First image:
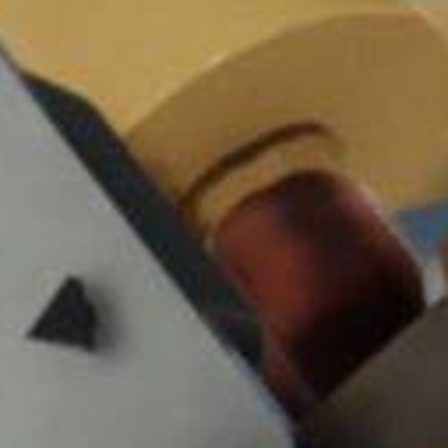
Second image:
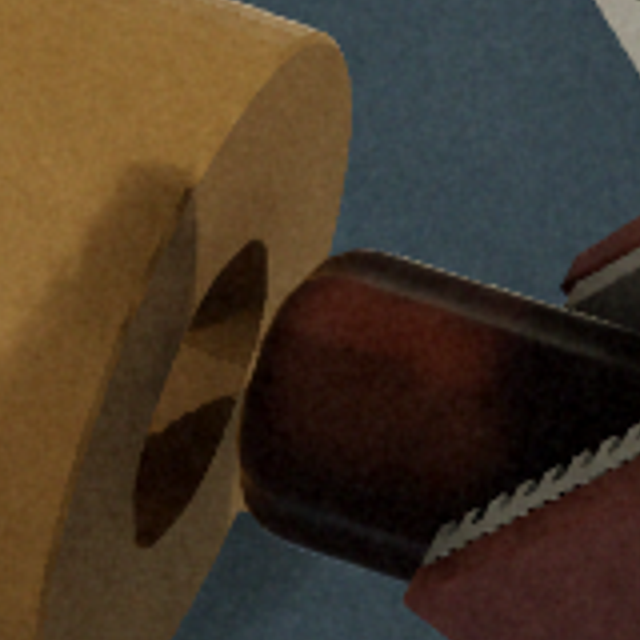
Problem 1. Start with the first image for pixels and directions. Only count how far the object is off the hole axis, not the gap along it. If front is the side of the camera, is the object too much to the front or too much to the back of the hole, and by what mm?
Too much to the front, 5.4 mm.
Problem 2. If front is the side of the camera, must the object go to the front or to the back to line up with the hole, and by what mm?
To the back, 5.4 mm.
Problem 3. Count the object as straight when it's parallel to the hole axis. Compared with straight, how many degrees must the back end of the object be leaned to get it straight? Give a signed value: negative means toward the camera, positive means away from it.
+4°
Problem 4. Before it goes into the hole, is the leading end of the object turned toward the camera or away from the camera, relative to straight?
away
